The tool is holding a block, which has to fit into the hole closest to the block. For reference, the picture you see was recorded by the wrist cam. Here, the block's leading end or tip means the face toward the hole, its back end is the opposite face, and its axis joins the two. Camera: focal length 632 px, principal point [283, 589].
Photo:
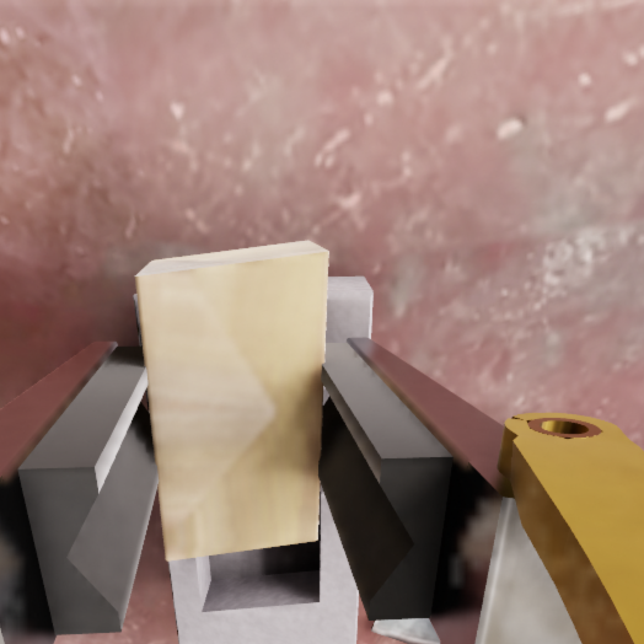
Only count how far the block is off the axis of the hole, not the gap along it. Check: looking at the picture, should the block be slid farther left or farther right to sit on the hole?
Farther right
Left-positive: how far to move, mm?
-13.3 mm
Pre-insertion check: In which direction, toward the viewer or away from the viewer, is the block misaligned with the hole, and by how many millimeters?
Toward the viewer, 29.7 mm
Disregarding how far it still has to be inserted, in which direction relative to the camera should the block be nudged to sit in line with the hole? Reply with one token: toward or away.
away
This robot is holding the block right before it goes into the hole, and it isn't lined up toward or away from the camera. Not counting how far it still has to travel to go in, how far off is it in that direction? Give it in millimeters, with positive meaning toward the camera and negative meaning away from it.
+29.7 mm
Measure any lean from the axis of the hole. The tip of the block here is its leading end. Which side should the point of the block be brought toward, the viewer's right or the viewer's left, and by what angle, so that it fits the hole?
The viewer's right, 7°
